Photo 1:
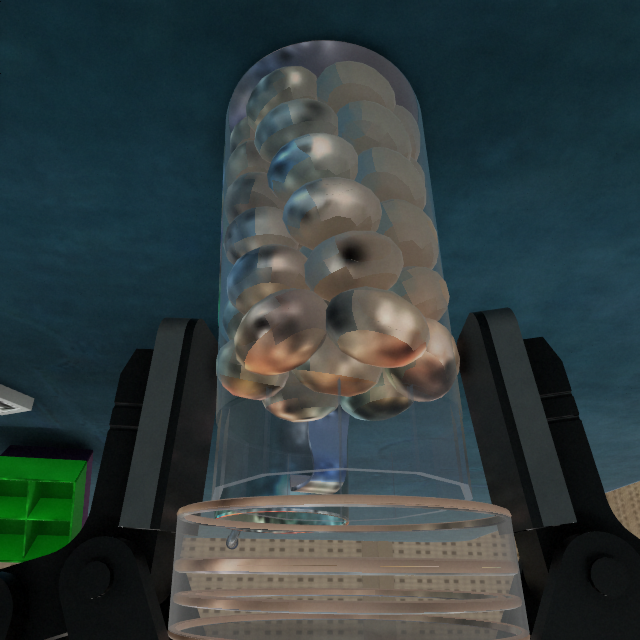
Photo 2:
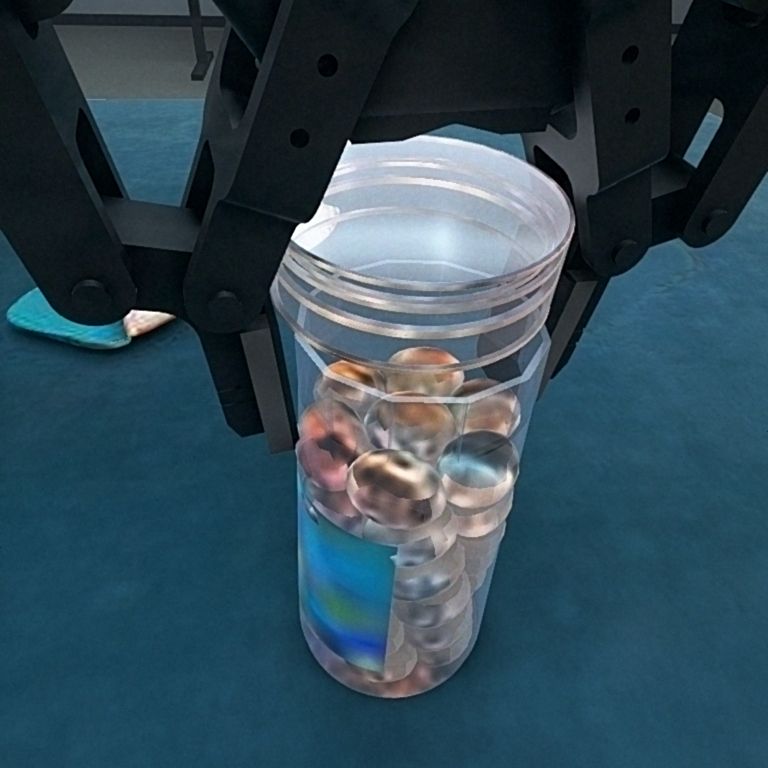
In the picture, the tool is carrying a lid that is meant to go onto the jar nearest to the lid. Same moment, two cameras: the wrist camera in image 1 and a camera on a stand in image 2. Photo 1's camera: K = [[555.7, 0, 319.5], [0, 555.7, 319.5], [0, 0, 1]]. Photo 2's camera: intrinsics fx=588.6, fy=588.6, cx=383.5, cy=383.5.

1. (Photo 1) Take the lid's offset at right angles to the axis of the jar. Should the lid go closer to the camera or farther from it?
Farther

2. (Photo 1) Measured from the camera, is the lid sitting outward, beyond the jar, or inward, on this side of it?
Inward

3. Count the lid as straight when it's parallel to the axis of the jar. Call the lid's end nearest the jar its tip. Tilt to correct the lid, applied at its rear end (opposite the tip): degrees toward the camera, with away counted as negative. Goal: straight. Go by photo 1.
5°
